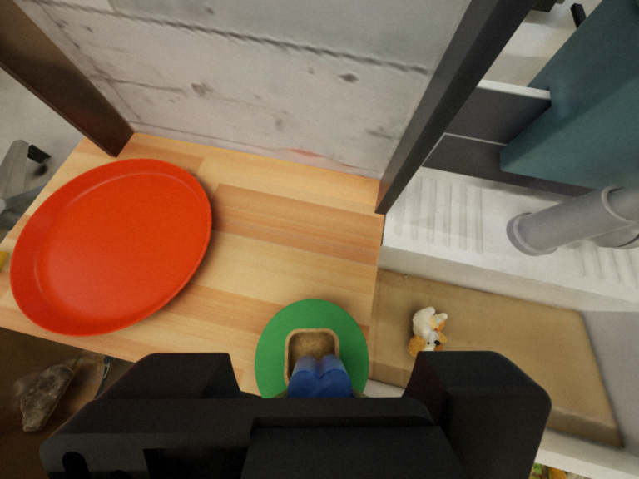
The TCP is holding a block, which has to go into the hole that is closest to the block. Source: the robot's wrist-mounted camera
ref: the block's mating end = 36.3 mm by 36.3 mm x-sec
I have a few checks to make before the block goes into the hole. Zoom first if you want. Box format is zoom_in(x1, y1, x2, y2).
zoom_in(210, 270, 390, 450)
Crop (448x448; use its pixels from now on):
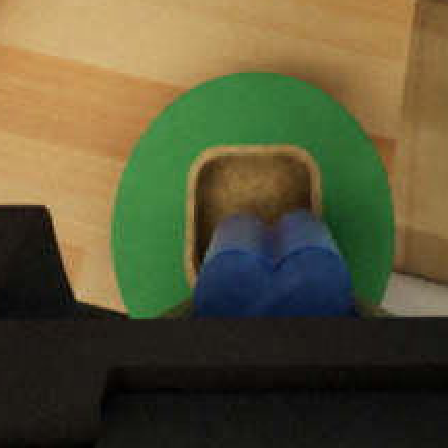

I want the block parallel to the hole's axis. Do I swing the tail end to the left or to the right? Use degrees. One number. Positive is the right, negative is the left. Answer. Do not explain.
0

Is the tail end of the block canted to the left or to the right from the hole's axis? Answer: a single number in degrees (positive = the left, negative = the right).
0

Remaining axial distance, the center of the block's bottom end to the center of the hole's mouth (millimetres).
Unclear when looking along the axis: about 0 to 17 mm. A look from the side would settle it.
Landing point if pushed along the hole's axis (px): (271, 276)
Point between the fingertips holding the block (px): (269, 306)

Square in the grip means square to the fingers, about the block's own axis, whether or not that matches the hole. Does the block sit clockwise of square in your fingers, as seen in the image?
No

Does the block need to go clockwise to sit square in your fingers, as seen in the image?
Yes

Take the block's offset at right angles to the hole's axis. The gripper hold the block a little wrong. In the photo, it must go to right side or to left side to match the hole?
Left side

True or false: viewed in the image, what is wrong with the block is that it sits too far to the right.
True
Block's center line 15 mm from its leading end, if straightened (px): (273, 301)
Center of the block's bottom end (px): (272, 280)

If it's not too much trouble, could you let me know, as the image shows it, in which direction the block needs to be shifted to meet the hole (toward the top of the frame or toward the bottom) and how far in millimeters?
Toward the top of the frame, 14.9 mm

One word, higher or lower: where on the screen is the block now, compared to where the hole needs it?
lower
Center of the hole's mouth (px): (254, 219)
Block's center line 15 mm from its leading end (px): (272, 300)
